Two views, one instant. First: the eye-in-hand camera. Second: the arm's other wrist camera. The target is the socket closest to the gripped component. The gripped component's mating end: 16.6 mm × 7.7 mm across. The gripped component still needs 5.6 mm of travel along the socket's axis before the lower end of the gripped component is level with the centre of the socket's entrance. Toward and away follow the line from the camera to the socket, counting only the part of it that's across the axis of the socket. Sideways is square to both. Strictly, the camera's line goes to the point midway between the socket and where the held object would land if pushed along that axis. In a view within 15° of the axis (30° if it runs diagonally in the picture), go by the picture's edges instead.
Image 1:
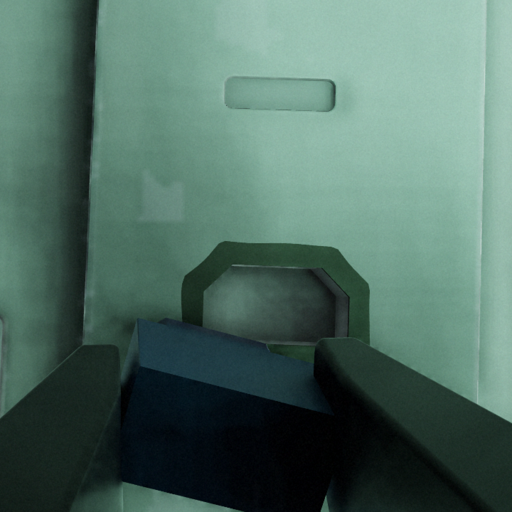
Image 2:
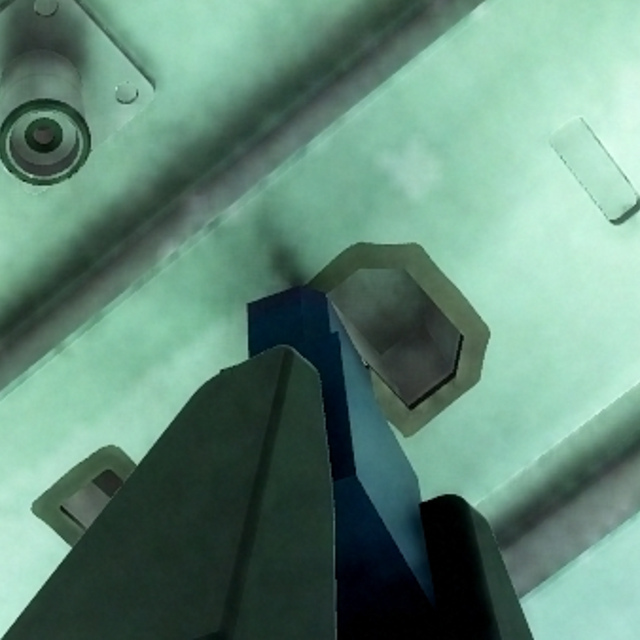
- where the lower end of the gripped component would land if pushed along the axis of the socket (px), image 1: (205, 357)
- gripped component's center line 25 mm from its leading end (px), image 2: (334, 556)
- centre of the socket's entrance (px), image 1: (277, 305)
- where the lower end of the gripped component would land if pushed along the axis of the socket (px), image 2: (301, 319)
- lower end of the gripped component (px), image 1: (207, 360)
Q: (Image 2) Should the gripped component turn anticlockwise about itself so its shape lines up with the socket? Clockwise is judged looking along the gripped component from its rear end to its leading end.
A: yes
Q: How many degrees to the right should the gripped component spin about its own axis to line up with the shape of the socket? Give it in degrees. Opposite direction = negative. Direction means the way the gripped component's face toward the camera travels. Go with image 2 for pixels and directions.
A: -11
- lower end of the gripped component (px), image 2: (314, 348)
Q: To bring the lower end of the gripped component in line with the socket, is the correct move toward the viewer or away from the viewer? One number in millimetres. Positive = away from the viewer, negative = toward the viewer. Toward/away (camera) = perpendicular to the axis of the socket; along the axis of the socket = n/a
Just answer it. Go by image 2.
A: 7
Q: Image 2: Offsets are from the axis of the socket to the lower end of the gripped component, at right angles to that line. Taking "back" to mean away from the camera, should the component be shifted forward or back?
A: back
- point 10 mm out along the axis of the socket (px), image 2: (430, 384)
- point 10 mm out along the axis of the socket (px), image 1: (285, 306)
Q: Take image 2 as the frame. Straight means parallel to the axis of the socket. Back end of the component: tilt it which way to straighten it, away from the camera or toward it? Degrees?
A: Toward the camera, 7°
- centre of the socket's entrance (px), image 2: (400, 332)
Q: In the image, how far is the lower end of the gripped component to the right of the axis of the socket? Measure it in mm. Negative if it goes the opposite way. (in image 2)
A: -9
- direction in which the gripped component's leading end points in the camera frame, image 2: [0.01, -0.52, 0.85]
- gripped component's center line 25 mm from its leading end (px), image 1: (227, 442)
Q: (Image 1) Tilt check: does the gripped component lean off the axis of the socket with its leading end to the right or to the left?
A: left
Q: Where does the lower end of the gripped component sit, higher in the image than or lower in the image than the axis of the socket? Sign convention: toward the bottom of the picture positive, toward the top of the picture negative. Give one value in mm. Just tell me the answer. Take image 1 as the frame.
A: 7
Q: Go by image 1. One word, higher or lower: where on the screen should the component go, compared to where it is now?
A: higher
